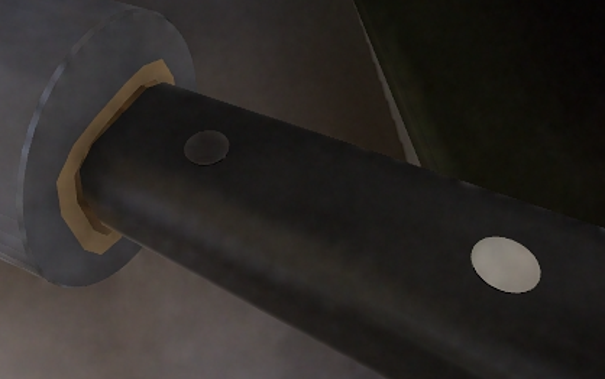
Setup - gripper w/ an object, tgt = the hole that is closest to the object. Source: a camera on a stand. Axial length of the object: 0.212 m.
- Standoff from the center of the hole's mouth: 3.8 mm
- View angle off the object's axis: 52 deg
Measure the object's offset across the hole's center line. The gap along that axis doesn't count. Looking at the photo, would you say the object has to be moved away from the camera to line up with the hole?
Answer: Yes
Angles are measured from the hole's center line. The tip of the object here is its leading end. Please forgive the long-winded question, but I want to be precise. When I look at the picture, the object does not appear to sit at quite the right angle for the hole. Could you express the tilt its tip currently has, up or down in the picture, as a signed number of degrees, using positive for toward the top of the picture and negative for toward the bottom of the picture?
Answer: +3°
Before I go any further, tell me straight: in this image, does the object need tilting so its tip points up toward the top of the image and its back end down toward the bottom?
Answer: No
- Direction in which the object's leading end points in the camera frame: [-0.84, -0.36, 0.40]
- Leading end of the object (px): (137, 156)
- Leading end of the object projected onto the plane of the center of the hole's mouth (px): (119, 150)
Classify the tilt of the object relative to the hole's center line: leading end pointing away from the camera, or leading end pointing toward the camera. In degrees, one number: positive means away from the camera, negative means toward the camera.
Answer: 9
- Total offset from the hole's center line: 4.6 mm
